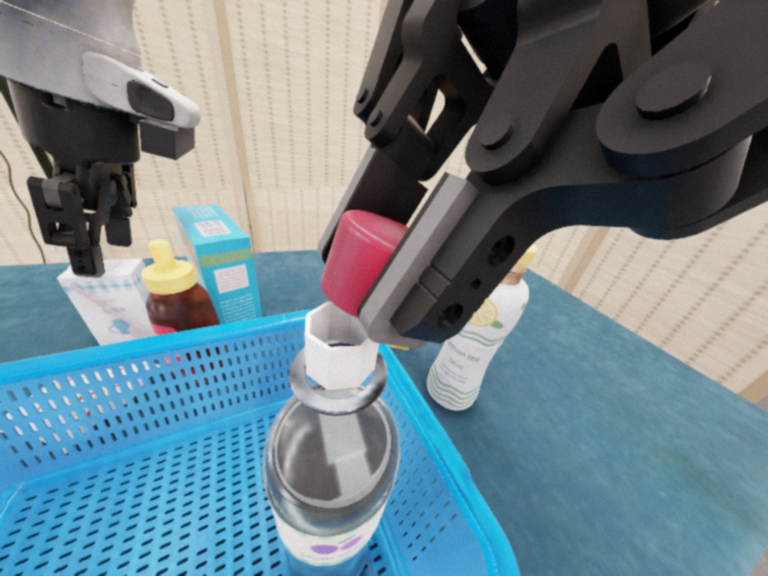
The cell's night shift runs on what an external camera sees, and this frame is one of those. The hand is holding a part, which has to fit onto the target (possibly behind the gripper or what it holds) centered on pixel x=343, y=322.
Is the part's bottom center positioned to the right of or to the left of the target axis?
Right
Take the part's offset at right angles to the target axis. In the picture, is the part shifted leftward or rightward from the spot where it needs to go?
It's shifted rightward.
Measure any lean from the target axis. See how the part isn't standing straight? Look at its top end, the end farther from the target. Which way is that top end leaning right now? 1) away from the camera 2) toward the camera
1
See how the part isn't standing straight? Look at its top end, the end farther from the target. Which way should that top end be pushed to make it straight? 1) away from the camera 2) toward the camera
2
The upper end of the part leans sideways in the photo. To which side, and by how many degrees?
Right, 14°
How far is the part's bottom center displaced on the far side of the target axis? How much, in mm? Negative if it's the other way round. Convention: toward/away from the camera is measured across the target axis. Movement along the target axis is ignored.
3
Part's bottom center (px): (368, 293)
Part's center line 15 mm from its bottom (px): (387, 249)
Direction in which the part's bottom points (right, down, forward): [-0.37, 0.83, 0.42]
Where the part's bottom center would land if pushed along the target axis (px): (365, 318)
